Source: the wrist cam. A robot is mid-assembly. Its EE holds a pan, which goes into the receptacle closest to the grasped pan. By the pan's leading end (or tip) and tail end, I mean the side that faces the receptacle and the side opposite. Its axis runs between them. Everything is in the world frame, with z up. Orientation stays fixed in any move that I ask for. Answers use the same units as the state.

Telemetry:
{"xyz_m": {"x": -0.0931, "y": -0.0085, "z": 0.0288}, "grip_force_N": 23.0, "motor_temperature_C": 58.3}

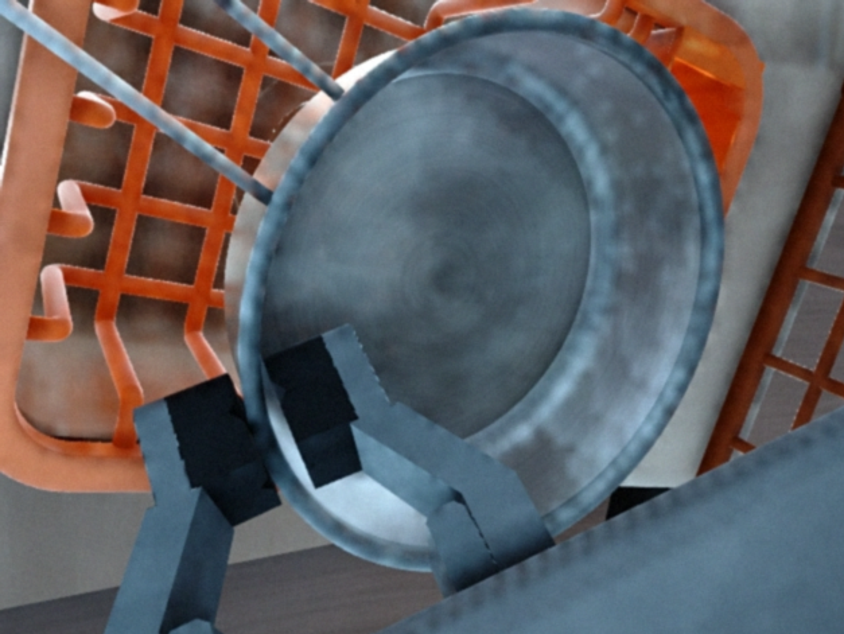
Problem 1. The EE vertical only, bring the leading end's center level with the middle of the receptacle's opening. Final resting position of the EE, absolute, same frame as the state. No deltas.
{"x": -0.0931, "y": -0.0085, "z": 0.0258}

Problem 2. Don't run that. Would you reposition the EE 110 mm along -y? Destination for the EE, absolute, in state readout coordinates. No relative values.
{"x": -0.0931, "y": -0.1185, "z": 0.0288}

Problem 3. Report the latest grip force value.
23.0 N
